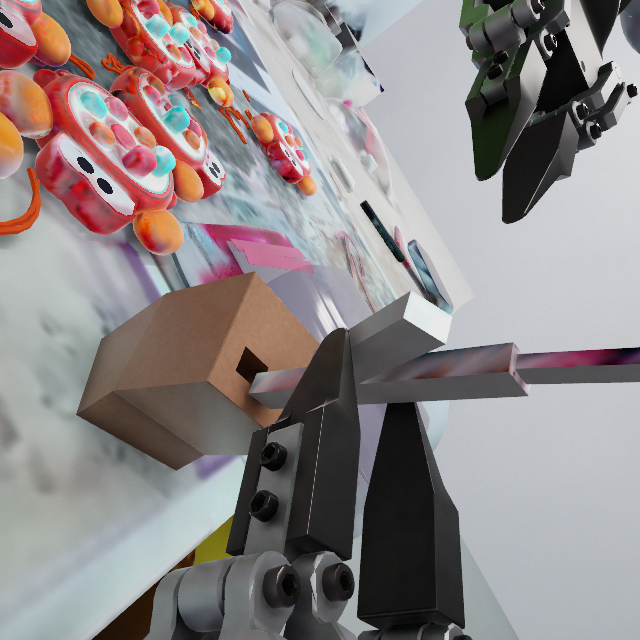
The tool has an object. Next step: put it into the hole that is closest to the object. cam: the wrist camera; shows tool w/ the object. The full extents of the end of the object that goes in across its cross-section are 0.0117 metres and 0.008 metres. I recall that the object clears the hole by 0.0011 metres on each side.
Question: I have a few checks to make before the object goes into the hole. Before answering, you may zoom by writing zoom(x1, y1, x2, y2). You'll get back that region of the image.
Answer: zoom(190, 310, 350, 470)
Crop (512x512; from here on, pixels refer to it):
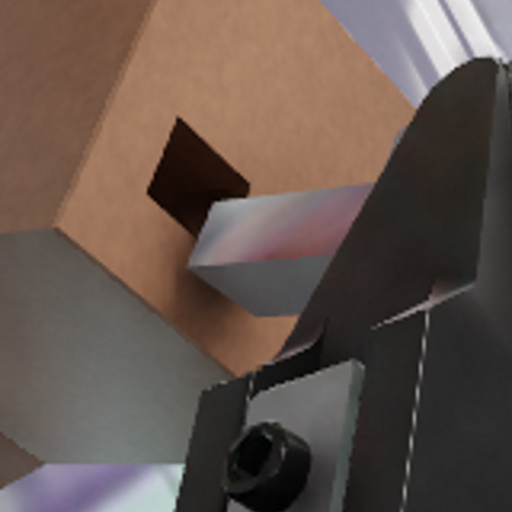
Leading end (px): (234, 260)
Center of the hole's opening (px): (200, 189)
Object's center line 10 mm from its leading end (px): (297, 255)
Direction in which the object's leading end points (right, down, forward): [-0.73, 0.13, 0.67]
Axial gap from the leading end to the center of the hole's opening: 0.0028 m
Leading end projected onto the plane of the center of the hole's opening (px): (215, 261)

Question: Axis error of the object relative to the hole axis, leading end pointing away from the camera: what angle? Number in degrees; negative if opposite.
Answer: 7.6

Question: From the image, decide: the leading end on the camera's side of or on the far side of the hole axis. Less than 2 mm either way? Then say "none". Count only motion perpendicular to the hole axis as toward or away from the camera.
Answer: none
